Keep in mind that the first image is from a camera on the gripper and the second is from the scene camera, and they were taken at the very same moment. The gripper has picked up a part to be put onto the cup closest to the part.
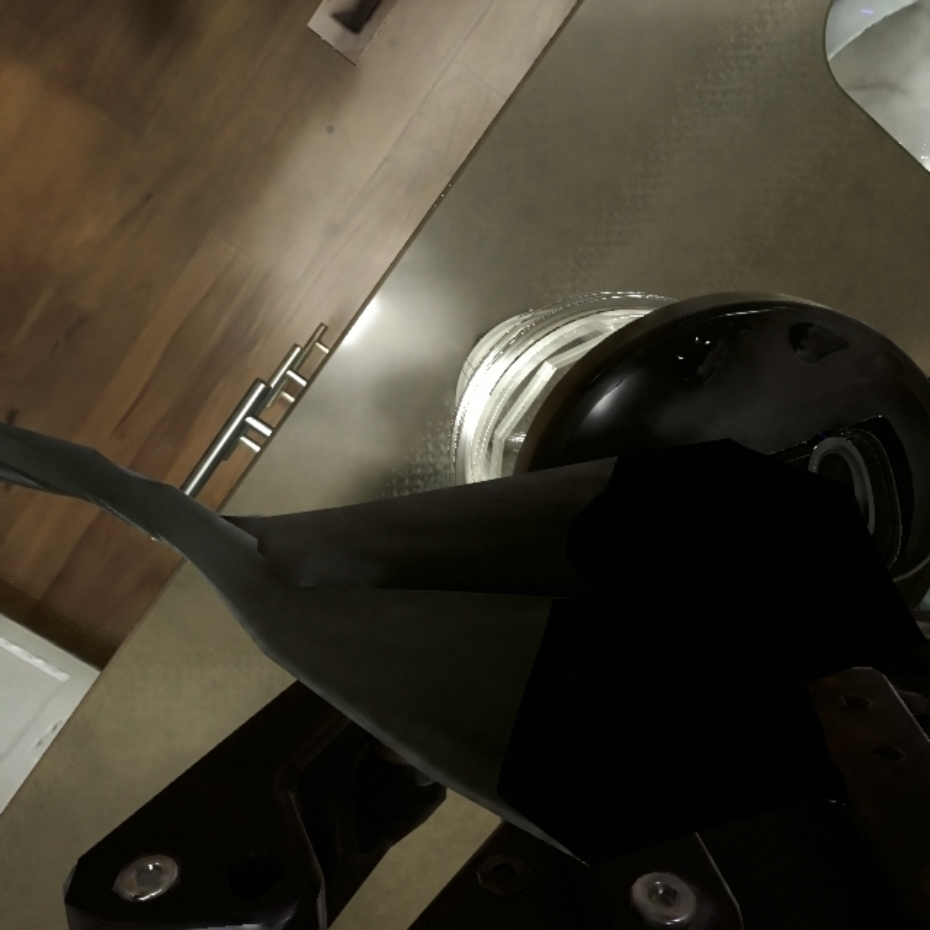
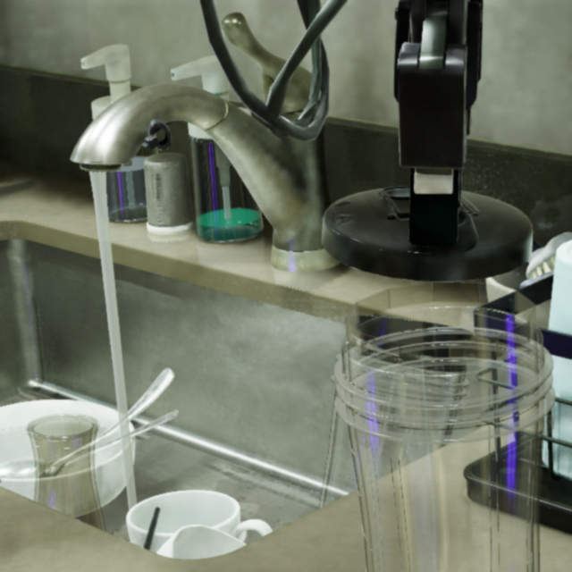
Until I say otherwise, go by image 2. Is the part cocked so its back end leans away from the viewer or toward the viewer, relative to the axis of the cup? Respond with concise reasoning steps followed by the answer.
Leading end at (426, 245)
10 mm back along its center line: (427, 224)
If it were straight, that would be at (425, 224)
The difference has a component of 0.2 px toward the viewer
At about 0.62 px/mm, that's 0.2 / 0.62 = 0.3 mm
Its back end leans asin(0.3 / 10) = 2° that way, so its leading end points away from the viewer
=> Toward
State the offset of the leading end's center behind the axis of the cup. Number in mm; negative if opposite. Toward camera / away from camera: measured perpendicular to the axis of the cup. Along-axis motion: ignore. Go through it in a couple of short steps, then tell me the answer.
Image 2: leading end at (426, 245), cup at (440, 311)
Image 1: leading end at (719, 507), cup at (654, 494)
Let g be the gap along the axis, d the offset away from image 2's camera, and s the offset to the right in image 2
s ≈ -5.0 mm
In image 2 it looks 31.2 mm out along the axis: 0.94 g + 0.33 d = 31.2
In image 1 it looks -7.3 mm across the axis (down is positive): -0.71 d + 0.71 s = -7.3
Solving: g = 31.3 mm, d = 5.3 mm
=> 5.3
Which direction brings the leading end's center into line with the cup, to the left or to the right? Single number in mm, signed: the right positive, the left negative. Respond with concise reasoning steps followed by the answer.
Leading end at (426, 245), cup at (440, 311)
Gap along the axis ≈ 31.3 mm
Pushed straight on, it lands at (429, 308)
Its miss has a component of 10.8 px to the left
Scale that way ≈ 2.14 px/mm
Offset = 10.8 / 2.14 = 5.0 mm
=> 5.0
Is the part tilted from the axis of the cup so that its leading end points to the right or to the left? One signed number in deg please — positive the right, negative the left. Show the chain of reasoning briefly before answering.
Leading end at (426, 245)
10 mm back along its center line: (427, 224)
If it were straight, that would be at (425, 224)
The difference has a component of 2.3 px to the right
At about 2.17 px/mm, that's 2.3 / 2.17 = 1.1 mm
Its back end leans asin(1.1 / 10) = 6° that way, so its leading end points to the left
=> -6
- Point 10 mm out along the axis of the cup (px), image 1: (667, 504)
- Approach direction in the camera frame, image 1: [-0.09, -0.23, 0.97]
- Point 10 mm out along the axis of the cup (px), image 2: (439, 291)
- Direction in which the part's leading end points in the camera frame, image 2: [-0.03, 0.93, 0.36]
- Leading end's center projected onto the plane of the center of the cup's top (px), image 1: (673, 473)
